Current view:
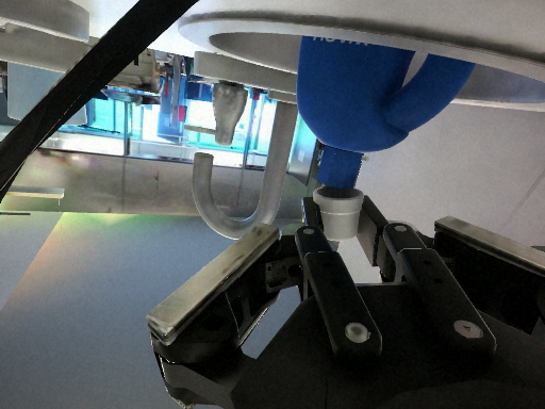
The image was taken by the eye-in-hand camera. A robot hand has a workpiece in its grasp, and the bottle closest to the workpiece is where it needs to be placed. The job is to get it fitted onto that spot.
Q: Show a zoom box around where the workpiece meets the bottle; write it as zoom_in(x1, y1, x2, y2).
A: zoom_in(300, 140, 410, 250)
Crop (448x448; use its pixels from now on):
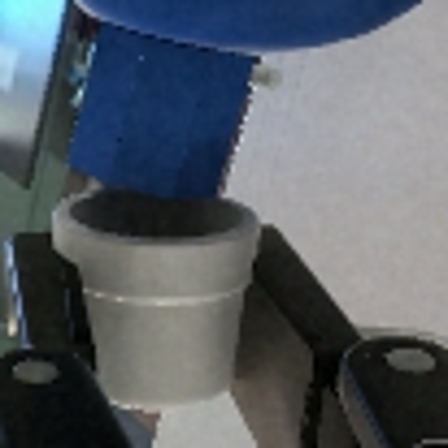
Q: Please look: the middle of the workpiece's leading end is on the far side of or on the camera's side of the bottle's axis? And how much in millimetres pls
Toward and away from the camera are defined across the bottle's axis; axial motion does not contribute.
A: Hard to tell from this view: probably between 9.0 mm to the camera's side and 2.0 mm to the far side. A closer look or another angle would help.
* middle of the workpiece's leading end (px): (155, 212)
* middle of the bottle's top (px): (140, 174)
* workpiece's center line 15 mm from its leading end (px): (149, 322)
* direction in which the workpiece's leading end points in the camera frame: [-0.02, -0.95, -0.32]
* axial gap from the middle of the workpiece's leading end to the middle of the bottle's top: 3.7 mm
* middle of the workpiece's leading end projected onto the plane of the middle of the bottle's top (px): (162, 185)
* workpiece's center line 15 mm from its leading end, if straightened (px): (126, 320)
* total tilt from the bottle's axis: 12°
